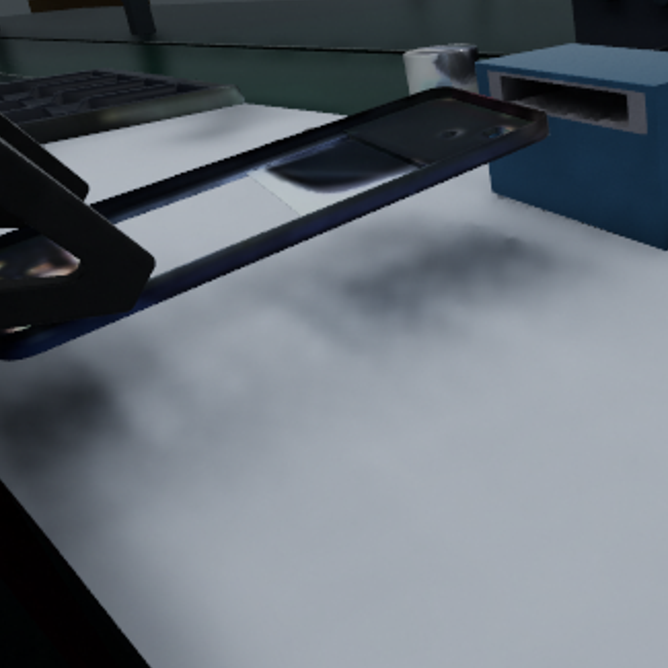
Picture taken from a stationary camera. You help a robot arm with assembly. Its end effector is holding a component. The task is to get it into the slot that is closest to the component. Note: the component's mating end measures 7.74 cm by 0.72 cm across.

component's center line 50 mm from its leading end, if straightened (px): [373, 135]
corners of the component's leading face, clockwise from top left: [447, 85], [549, 112], [553, 130], [451, 101]
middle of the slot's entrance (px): [558, 99]
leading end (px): [496, 106]
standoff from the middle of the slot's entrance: 29.2 mm
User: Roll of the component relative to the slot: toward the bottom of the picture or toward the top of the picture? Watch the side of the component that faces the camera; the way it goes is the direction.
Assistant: down
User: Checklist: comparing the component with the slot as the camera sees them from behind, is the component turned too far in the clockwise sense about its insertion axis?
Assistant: Yes
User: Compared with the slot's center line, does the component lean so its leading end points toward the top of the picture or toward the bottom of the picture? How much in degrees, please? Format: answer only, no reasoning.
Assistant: up, 6.1°
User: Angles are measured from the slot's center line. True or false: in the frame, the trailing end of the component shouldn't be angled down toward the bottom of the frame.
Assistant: True
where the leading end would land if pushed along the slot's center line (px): [557, 92]
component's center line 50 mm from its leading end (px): [377, 150]
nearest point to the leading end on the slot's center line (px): [498, 114]
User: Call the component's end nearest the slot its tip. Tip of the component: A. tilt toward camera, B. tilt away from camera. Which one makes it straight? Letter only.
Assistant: B
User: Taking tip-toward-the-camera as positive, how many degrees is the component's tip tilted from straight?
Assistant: 1.9 degrees
